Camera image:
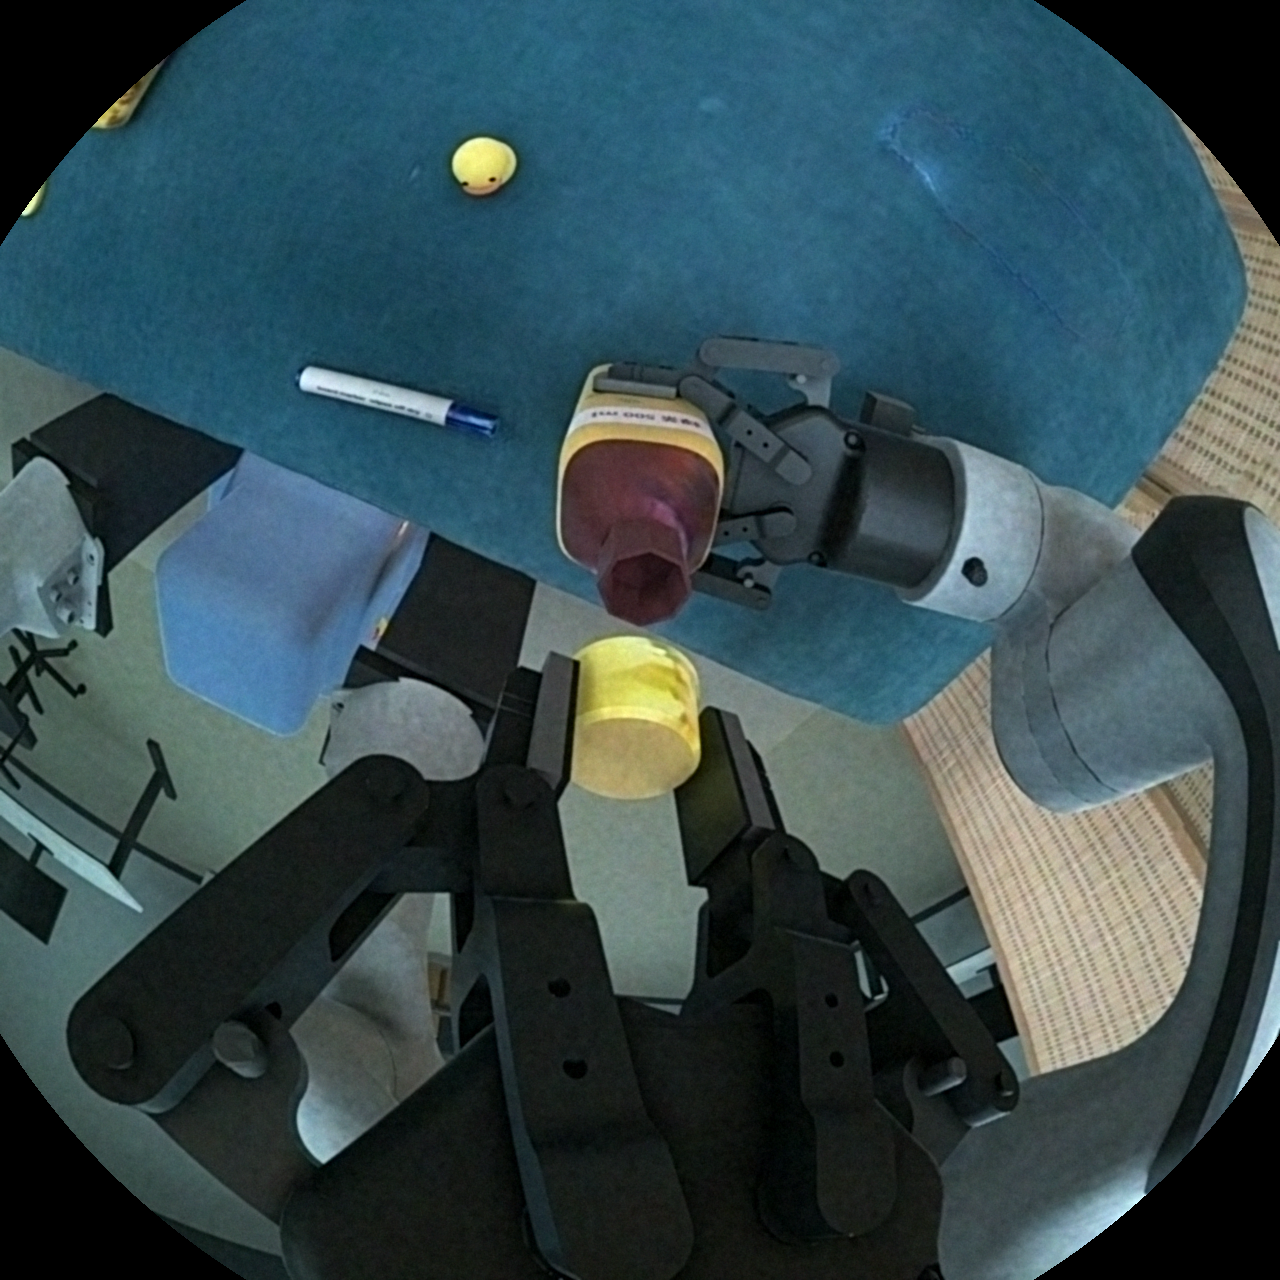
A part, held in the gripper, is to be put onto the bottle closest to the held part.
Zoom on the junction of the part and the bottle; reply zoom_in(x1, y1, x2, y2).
zoom_in(450, 500, 770, 820)
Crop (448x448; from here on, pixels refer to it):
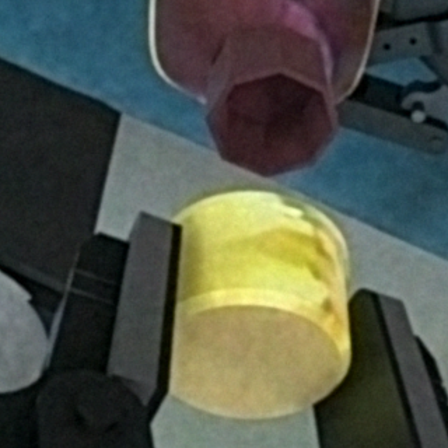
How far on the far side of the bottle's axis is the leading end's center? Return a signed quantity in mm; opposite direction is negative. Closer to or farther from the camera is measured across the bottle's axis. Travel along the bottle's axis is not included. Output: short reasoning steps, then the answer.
Leading end at [252, 264], bottle at [273, 125]
Gap along the axis ≈ 34.9 mm
Pushed straight on, it lands at [249, 145]
Its miss has a component of 19.1 px to the far side
Scale that way ≈ 3.97 px/mm
Offset = 19.1 / 3.97 = 4.8 mm
So: 4.8
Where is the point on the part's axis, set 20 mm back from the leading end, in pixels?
[250, 354]
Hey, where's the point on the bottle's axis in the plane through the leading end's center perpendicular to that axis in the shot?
[281, 243]
